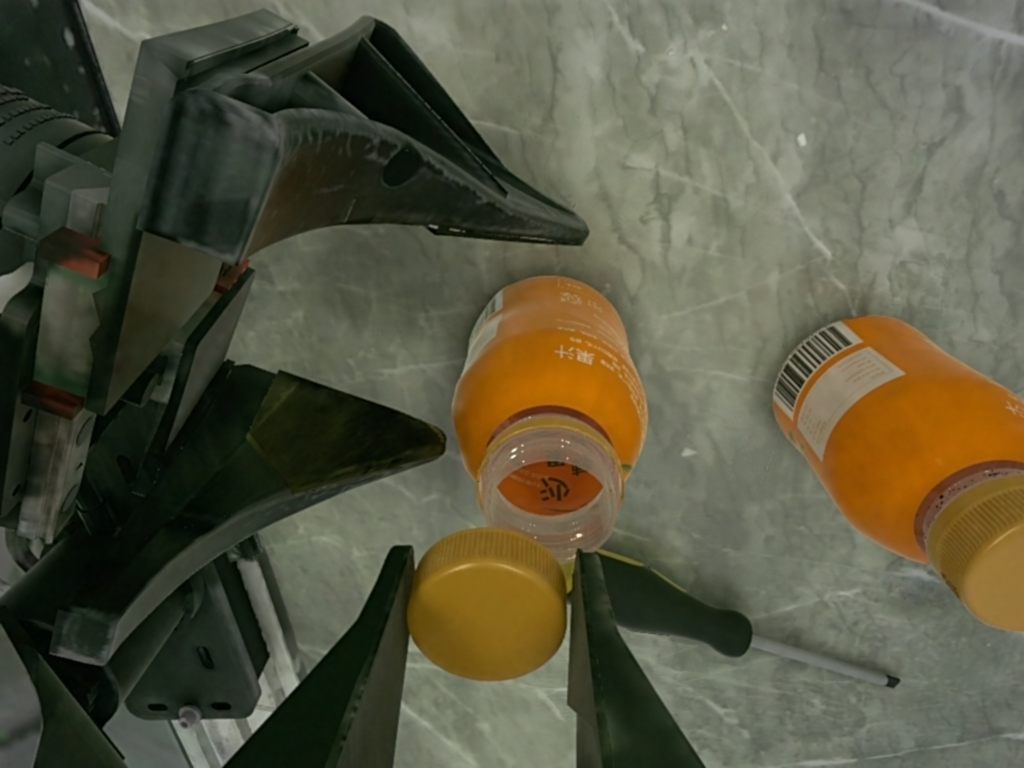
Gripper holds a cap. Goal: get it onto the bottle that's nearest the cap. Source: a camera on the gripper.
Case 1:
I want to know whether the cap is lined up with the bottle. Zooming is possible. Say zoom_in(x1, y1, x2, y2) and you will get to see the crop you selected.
zoom_in(310, 390, 660, 740)
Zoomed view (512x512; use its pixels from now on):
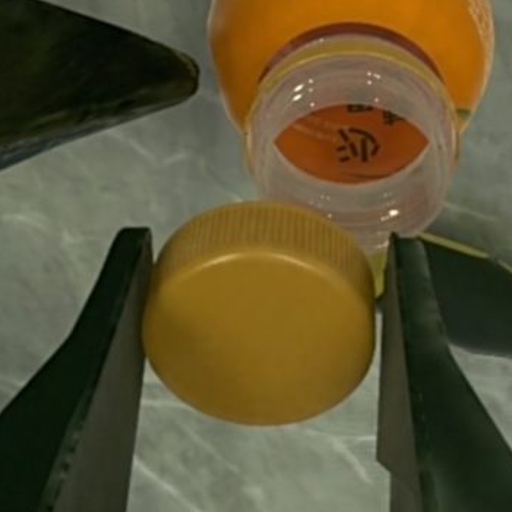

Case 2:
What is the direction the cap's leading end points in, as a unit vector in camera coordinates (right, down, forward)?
[0.03, -0.41, 0.91]

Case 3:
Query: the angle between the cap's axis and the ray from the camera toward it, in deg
42°

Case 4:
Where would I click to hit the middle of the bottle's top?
[351, 180]

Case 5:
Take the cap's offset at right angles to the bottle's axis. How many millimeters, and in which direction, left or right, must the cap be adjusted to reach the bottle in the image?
15 mm, right

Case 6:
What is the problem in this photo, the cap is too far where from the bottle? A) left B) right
A

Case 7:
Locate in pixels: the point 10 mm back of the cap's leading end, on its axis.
[259, 333]

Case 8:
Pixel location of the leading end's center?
[263, 291]

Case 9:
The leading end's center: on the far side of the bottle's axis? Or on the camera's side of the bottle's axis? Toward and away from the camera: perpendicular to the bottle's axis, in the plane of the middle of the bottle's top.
Far side

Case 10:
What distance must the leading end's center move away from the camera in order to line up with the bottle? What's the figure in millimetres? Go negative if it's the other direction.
-21

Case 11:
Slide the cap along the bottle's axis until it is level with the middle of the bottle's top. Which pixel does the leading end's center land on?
[265, 267]
